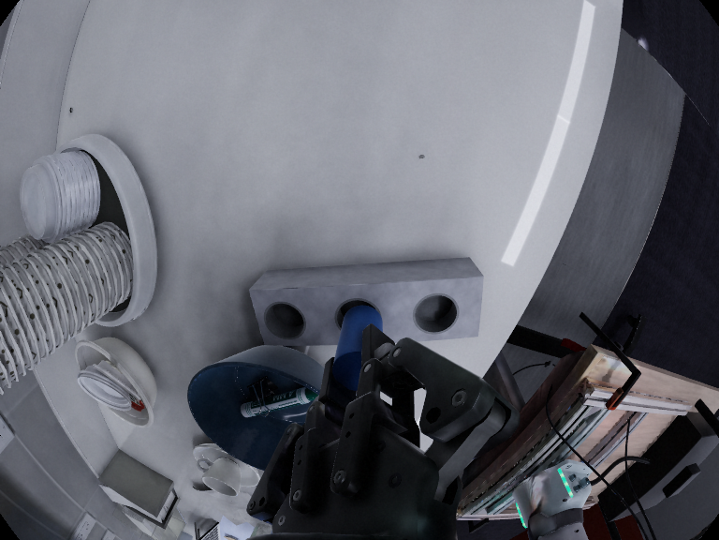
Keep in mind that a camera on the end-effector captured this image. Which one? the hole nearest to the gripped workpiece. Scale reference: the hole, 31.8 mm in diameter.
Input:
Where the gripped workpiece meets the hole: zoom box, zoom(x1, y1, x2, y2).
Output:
zoom(290, 260, 430, 400)
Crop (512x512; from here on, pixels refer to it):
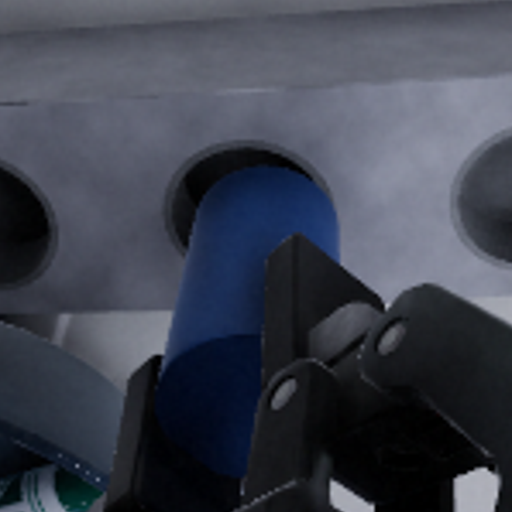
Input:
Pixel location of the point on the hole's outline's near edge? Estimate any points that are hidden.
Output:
[258, 148]
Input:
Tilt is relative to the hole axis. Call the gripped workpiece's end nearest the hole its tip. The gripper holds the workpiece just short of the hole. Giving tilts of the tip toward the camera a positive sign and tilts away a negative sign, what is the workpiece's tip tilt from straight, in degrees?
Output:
-3°
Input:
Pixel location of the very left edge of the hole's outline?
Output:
[172, 204]
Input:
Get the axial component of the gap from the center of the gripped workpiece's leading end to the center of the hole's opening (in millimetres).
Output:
1.3
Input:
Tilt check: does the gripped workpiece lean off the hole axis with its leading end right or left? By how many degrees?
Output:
1° left
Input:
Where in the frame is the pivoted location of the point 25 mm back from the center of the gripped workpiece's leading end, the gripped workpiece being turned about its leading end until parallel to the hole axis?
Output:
[256, 299]
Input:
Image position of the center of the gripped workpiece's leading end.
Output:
[266, 229]
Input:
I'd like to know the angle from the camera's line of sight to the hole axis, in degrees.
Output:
32
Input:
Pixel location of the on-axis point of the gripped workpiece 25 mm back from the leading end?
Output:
[260, 293]
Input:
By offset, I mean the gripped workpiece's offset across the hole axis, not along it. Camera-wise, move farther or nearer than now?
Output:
Nearer
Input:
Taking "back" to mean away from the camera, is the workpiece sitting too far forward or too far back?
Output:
too far back
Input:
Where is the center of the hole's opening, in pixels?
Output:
[248, 216]
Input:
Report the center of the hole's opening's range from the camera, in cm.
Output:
22.5 cm
